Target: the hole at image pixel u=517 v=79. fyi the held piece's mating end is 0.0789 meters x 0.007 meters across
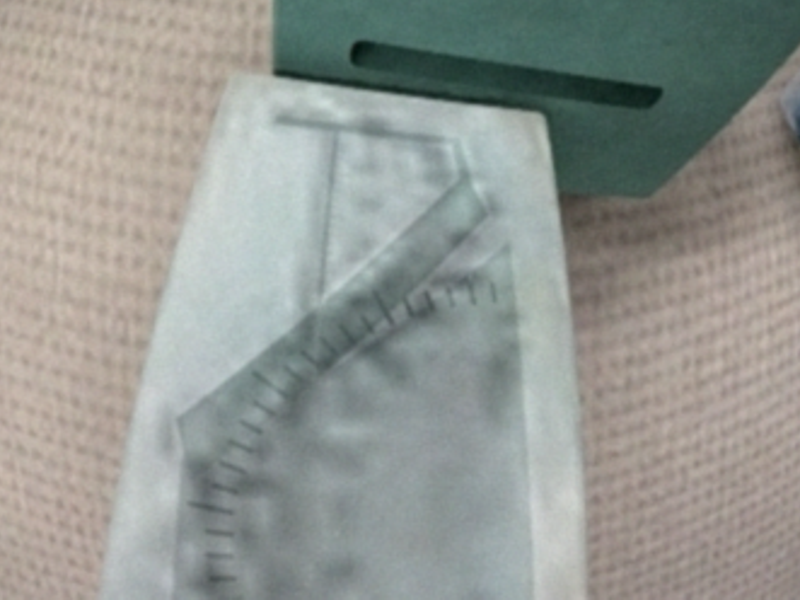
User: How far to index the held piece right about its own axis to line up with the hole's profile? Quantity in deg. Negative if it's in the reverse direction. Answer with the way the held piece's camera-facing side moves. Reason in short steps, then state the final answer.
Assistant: Across its leading end, its midline runs from (234, 74) to (541, 117)
Matched to the hole, that would run from (234, 70) to (539, 121)
So it's rolled about 2° left
Final answer: 2

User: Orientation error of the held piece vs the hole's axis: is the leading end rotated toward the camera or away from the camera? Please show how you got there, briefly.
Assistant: If it were straight, the held piece would be seen about 54° from end-on
It's seen about 48° from end-on
Its rear end leans 54 - 48 = 6° toward the camera, so its leading end points away from the camera
Final answer: Away

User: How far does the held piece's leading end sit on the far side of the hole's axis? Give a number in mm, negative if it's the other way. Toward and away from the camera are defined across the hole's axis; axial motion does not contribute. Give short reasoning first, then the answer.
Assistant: Leading end at (389, 98), hole at (517, 79)
Gap along the axis ≈ 4.4 mm
Pushed straight in, it lands at (390, 84)
Its miss has a component of 5.7 px away from the camera
Scale that way ≈ 2.49 px/mm
Offset = 5.7 / 2.49 = 2.3 mm
Final answer: 2.3

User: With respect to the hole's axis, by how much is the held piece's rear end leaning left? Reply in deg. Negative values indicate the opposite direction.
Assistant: -1

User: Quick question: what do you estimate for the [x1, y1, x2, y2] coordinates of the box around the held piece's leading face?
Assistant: [233, 65, 545, 125]

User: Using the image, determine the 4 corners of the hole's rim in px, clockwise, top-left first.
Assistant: (352, 38), (668, 88), (649, 110), (348, 65)

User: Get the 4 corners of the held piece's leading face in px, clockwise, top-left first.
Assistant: (233, 65), (545, 109), (537, 125), (235, 83)

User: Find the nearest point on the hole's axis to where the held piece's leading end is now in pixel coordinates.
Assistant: (518, 93)
